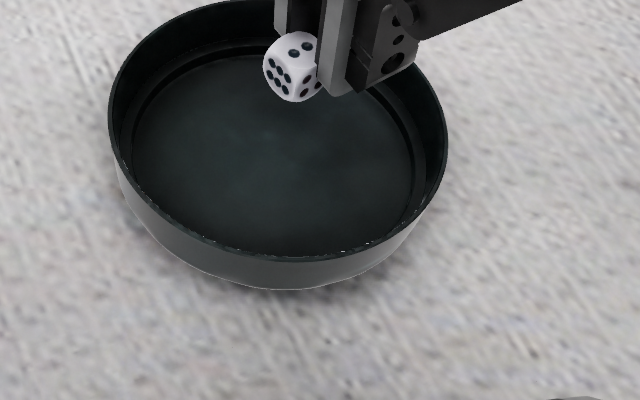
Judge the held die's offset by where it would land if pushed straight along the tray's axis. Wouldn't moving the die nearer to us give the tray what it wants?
Yes

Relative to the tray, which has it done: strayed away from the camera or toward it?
away

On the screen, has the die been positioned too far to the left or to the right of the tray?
It has been positioned too far to the right.

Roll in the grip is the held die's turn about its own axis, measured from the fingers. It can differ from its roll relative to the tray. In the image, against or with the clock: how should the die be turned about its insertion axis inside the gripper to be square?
with the clock
